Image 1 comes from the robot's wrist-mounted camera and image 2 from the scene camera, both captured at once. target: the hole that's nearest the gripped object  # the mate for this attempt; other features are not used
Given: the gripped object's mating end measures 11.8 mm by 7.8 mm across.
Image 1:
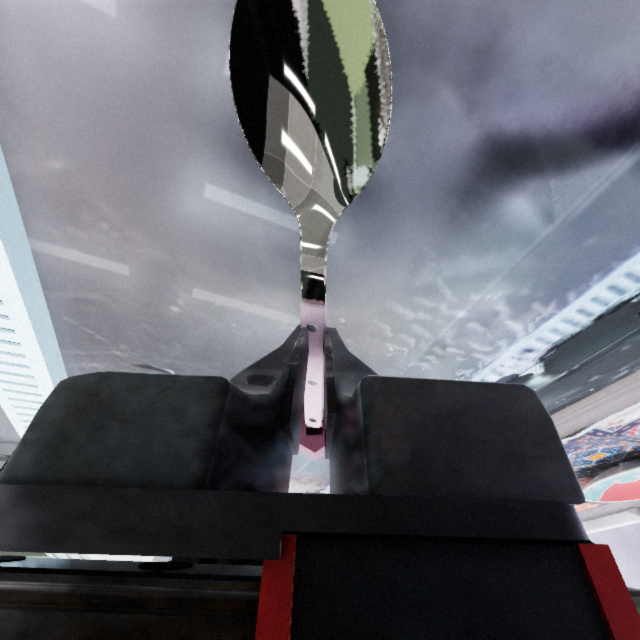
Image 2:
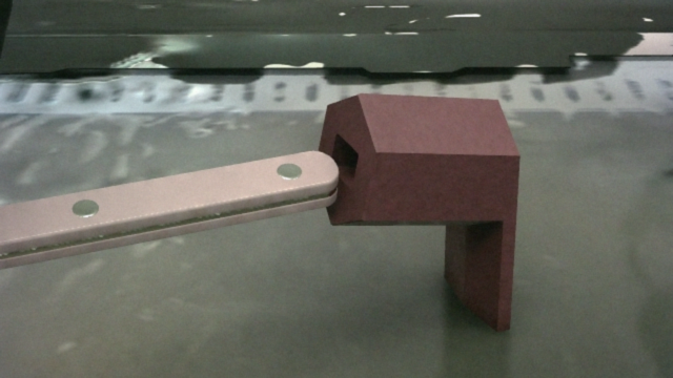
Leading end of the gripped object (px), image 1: (314, 422)
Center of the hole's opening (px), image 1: (314, 428)
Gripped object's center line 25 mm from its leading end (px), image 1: (314, 405)
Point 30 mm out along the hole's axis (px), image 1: (313, 417)
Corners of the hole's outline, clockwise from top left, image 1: (305, 422), (322, 422), (323, 434), (305, 435)
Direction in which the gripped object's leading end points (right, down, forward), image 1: [-0.01, 0.71, 0.70]
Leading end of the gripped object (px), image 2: (335, 175)
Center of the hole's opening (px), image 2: (343, 160)
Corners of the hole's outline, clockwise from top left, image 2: (336, 132), (359, 154), (351, 190), (329, 167)
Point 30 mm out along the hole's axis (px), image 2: (218, 158)
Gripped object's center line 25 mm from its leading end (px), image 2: (229, 194)
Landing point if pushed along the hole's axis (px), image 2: (340, 175)
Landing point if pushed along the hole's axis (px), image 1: (314, 423)
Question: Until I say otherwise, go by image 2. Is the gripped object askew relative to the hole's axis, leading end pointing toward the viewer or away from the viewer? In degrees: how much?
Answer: 6° toward
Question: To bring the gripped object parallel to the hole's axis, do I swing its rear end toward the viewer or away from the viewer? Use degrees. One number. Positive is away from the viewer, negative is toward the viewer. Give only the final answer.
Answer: -6
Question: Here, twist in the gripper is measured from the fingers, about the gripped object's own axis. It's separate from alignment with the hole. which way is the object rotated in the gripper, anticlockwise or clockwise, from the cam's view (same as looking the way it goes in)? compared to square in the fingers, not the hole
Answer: clockwise
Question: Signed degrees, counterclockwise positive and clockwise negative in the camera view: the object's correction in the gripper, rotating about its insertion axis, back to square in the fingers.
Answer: 11°
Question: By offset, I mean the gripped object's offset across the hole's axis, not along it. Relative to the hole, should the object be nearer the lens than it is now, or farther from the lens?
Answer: Nearer
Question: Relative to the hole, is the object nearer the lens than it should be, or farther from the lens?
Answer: Farther
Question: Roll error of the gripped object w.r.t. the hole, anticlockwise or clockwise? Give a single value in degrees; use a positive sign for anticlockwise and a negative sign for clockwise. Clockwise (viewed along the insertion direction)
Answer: -15
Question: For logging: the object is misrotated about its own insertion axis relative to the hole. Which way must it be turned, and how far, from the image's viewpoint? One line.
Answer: counterclockwise 15 degrees
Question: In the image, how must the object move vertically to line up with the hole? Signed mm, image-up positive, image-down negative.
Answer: +3.4 mm
